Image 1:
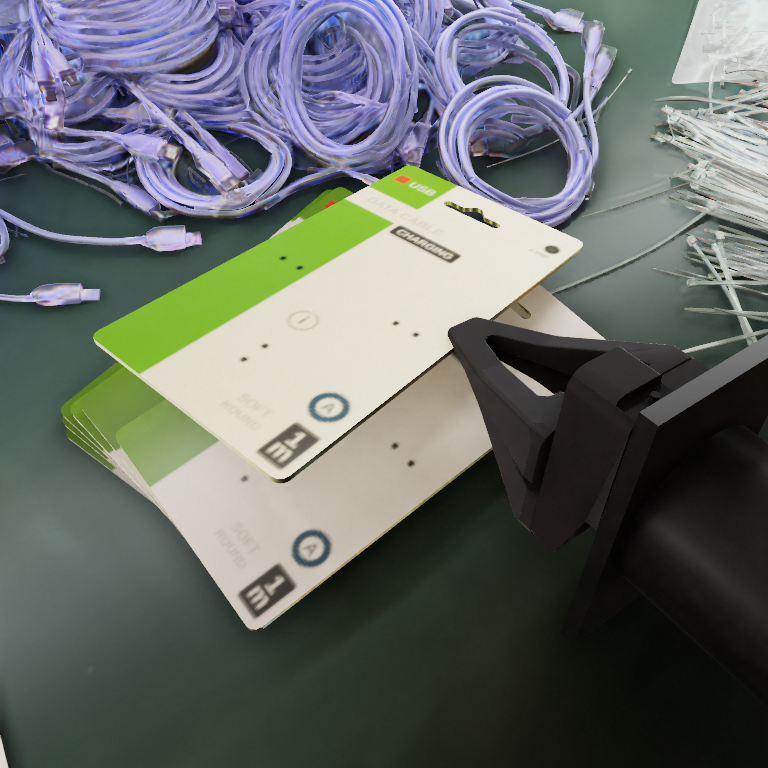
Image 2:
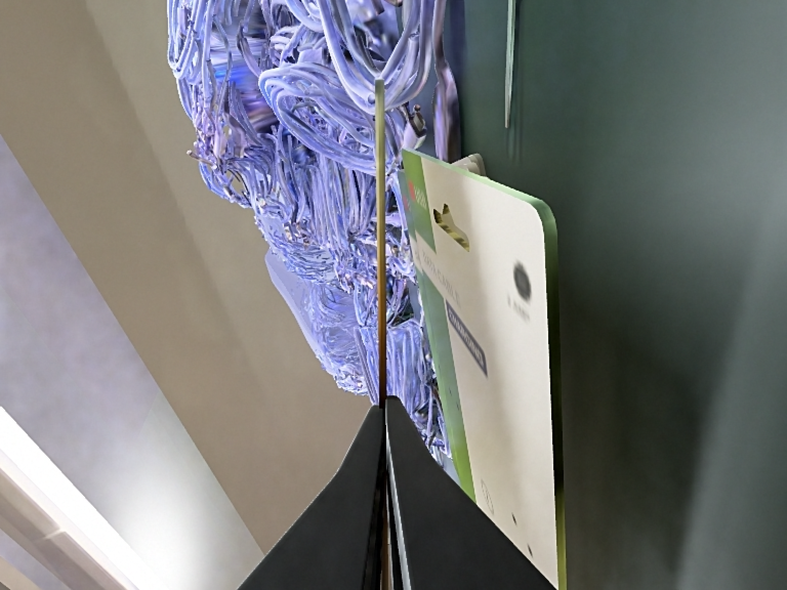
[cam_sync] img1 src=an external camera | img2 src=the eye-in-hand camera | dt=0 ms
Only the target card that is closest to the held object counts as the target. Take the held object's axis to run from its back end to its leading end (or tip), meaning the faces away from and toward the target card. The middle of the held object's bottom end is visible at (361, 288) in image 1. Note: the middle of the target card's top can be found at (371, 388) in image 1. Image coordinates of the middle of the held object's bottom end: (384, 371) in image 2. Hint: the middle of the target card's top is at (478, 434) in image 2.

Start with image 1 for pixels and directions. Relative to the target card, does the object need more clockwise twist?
Yes.
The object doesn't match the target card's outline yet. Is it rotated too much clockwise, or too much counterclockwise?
It's rotated too much counterclockwise.
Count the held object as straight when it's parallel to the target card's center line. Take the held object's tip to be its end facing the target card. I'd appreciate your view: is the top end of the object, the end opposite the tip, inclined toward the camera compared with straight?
No
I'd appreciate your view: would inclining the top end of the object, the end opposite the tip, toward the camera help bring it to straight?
Yes
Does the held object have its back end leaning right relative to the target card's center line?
Yes
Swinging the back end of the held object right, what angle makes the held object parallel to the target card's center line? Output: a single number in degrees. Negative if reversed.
-4
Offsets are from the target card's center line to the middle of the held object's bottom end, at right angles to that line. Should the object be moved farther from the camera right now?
No
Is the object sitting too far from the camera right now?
Yes
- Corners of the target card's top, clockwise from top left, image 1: (107, 433), (455, 214), (621, 346), (252, 635)
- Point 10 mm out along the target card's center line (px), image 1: (370, 374)
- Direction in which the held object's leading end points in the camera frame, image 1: [-0.04, 0.73, 0.68]
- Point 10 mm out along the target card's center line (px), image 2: (450, 442)
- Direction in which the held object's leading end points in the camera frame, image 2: [1.00, -0.01, 0.03]
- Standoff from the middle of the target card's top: 26 mm
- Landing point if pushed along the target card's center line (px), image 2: (448, 353)
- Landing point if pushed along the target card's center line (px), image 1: (364, 327)
